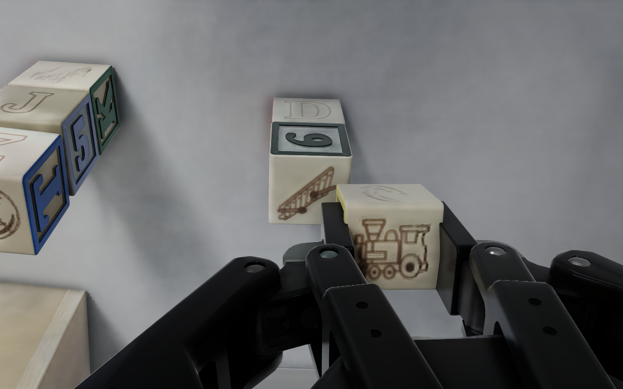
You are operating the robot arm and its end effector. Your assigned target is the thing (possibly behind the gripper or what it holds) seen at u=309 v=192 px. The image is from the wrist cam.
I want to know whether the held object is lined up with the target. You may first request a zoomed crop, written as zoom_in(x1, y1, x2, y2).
zoom_in(200, 50, 510, 360)
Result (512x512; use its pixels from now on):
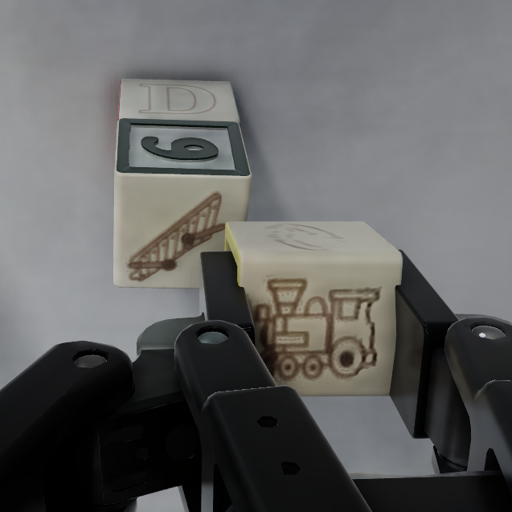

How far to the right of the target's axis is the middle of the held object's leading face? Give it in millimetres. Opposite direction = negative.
22.5

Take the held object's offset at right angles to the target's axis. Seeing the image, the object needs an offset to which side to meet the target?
The left

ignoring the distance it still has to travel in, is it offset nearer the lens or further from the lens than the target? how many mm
further from the lens, 9.7 mm

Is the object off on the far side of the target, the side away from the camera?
Yes

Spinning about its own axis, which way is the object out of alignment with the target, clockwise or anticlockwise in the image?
It's out anticlockwise.

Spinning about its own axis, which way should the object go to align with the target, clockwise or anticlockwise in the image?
It should go clockwise.

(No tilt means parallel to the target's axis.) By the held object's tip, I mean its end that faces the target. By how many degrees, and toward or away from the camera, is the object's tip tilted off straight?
18.5 degrees, away from the camera.

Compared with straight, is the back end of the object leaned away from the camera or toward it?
Toward the camera

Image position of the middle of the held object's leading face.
(292, 283)

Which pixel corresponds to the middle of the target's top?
(180, 234)

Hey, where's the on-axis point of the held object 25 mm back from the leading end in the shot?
(314, 321)

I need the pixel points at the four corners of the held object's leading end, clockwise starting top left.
(224, 220), (364, 220), (356, 343), (222, 344)

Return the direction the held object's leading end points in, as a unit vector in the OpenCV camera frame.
[-0.04, -0.23, 0.97]

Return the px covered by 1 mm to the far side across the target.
3.8

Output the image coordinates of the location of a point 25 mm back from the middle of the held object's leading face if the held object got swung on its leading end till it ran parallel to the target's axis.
(312, 358)

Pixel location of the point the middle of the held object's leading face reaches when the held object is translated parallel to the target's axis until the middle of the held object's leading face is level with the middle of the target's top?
(284, 253)
